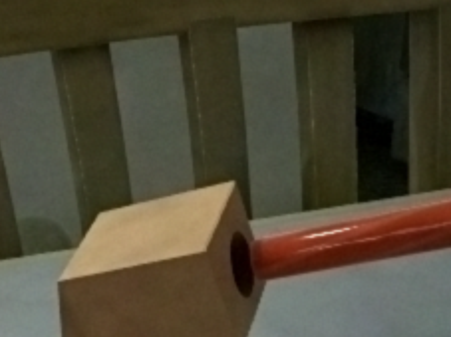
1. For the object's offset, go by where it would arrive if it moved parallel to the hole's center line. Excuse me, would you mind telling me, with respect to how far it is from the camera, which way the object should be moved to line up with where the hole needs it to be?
Nearer the camera

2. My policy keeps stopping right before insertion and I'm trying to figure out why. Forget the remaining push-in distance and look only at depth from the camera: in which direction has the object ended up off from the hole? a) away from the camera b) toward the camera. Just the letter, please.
a
